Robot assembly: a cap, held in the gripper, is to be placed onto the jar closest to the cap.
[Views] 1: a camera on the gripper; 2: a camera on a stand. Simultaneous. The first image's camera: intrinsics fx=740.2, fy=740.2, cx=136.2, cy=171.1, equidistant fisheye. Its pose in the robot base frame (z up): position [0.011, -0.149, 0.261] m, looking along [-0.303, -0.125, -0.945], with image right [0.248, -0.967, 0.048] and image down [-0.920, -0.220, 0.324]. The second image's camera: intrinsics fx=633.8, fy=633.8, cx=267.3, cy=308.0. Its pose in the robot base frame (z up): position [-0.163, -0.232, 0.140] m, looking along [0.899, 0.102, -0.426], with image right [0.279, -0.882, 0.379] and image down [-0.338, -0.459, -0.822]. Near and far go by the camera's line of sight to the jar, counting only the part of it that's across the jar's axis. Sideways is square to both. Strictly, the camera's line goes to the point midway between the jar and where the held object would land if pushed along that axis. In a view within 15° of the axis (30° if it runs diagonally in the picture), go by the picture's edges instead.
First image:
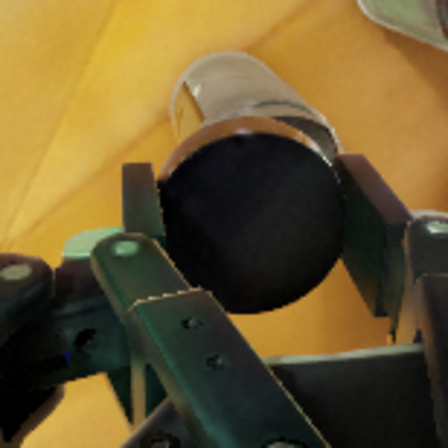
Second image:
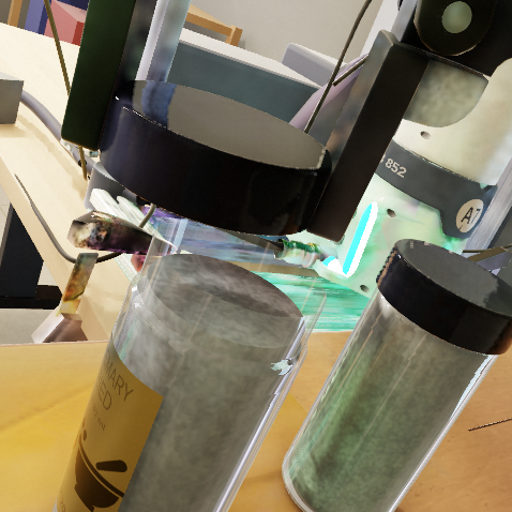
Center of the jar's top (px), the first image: (275, 179)
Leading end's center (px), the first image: (244, 206)
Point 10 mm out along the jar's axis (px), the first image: (284, 192)
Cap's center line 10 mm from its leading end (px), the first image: (250, 224)
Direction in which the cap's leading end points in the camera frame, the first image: [0.01, -0.35, 0.94]
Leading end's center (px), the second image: (209, 183)
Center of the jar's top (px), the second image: (228, 296)
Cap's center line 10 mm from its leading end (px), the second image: (224, 136)
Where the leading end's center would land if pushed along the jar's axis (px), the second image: (175, 274)
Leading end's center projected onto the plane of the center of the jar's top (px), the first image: (229, 176)
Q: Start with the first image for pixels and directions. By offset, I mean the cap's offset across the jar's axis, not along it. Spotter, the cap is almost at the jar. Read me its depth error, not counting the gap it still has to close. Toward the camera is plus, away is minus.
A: +7.3 mm
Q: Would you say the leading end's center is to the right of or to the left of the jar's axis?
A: Left
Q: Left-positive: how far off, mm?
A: 10.2 mm
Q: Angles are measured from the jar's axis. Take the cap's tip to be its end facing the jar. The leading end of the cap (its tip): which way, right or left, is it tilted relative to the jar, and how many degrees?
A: Right, 4°
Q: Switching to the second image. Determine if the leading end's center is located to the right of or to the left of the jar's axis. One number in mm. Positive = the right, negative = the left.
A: -12.5
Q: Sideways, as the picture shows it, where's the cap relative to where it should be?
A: Too far left
